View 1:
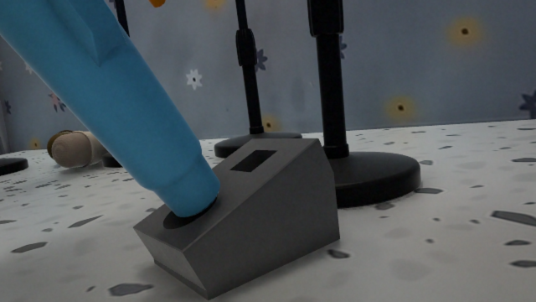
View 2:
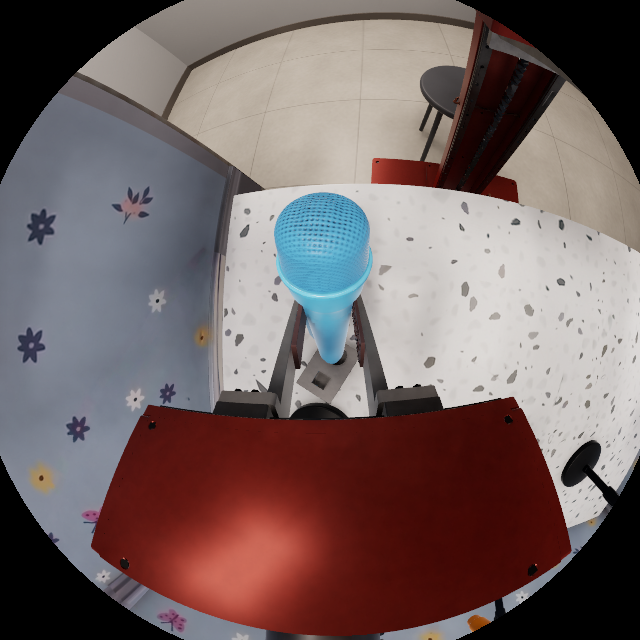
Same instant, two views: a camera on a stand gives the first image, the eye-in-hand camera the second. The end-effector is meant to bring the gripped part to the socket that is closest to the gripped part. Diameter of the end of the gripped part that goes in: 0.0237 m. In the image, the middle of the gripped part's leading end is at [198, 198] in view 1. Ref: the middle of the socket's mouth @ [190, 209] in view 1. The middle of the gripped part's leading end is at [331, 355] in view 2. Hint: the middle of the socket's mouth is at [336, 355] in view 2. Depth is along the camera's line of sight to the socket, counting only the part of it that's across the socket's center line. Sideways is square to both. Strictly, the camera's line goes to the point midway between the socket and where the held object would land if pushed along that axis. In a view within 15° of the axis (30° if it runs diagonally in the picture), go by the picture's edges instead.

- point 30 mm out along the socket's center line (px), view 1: [154, 150]
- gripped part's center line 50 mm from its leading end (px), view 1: [124, 105]
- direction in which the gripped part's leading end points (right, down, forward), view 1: [0.46, 0.74, 0.49]
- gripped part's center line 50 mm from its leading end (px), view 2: [330, 343]
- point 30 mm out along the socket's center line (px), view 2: [336, 353]
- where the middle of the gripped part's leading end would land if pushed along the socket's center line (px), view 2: [331, 355]
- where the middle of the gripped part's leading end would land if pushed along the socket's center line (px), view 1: [202, 205]
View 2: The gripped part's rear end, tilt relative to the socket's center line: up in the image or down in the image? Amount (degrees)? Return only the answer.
up, 11°
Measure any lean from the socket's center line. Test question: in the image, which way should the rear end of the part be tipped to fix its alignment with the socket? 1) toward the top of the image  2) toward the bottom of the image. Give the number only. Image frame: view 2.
2
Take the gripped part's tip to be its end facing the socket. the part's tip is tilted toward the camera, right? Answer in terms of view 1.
no
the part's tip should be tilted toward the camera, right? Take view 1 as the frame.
yes
